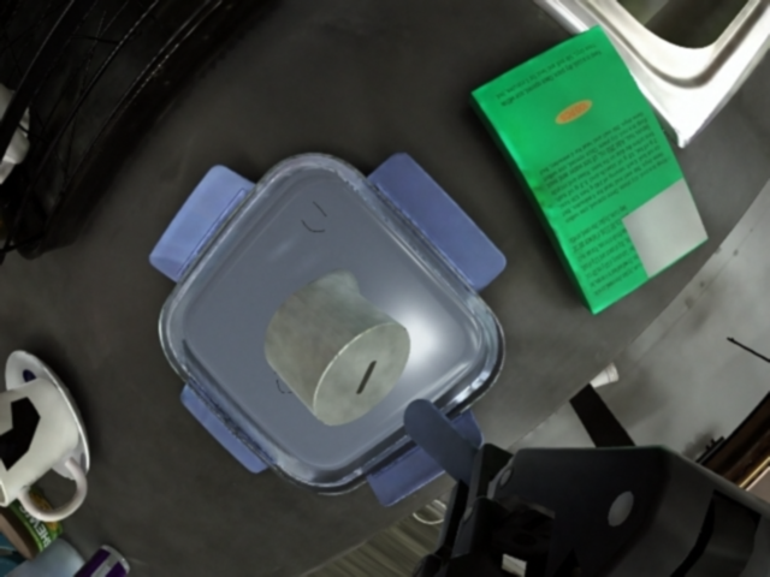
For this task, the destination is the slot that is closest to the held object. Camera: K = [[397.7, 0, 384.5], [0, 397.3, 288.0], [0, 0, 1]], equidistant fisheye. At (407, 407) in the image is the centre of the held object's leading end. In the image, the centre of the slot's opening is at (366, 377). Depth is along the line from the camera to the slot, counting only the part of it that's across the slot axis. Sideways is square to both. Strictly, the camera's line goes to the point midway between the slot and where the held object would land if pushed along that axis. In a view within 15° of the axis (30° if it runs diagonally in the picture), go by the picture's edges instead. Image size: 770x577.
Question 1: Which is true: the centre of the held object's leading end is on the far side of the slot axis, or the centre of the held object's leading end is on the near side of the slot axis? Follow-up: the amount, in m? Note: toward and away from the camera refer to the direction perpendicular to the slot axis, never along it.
Near side, 0.002 m
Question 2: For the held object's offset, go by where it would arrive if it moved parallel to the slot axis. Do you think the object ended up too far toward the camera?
Yes
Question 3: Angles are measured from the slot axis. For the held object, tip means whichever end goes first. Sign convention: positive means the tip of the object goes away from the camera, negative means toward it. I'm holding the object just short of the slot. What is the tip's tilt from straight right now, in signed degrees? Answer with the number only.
5
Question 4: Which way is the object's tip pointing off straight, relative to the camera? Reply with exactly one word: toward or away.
away
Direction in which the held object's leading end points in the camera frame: [-0.61, -0.45, 0.65]
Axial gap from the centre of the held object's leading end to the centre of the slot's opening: 0.025 m
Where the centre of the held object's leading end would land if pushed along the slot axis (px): (367, 372)
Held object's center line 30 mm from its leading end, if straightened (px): (463, 453)
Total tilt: 6 degrees
